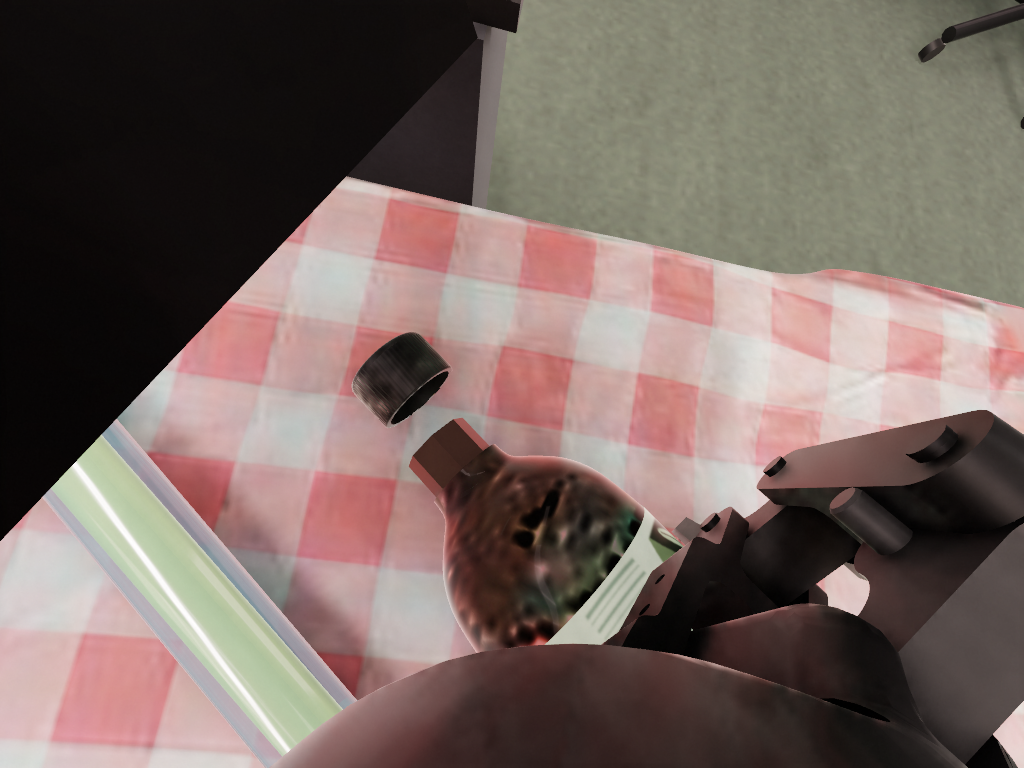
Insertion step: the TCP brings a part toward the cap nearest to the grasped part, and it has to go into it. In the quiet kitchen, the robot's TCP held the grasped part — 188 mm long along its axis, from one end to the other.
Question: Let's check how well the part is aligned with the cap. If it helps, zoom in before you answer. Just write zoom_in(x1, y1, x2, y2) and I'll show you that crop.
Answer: zoom_in(310, 290, 650, 630)
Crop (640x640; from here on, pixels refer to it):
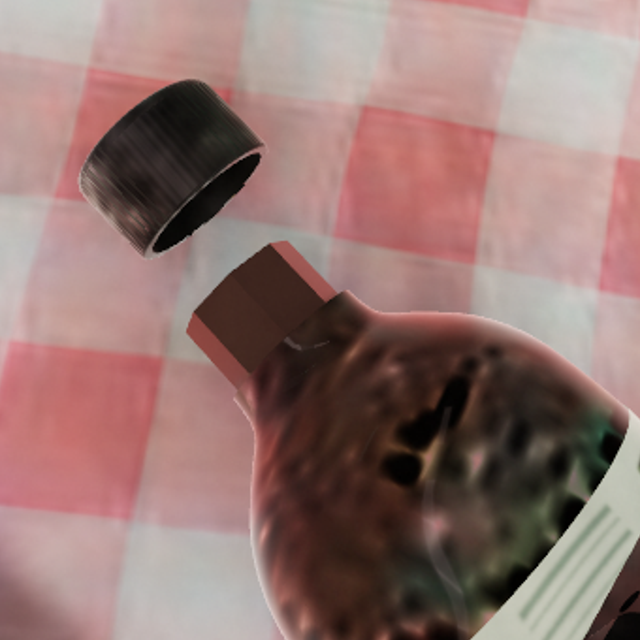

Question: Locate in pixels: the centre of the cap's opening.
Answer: [208, 203]

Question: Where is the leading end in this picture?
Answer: [237, 285]

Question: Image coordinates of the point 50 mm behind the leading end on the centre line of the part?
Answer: [440, 502]

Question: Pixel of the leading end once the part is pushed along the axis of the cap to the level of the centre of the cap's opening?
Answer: [184, 230]

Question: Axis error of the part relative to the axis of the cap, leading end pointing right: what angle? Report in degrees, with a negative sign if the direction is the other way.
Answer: 0.5

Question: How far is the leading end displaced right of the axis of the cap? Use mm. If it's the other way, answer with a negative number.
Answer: -6.1

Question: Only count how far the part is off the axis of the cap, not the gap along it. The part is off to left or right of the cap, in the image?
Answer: Left

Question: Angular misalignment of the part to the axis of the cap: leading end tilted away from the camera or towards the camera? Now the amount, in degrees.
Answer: Away, 6.4°
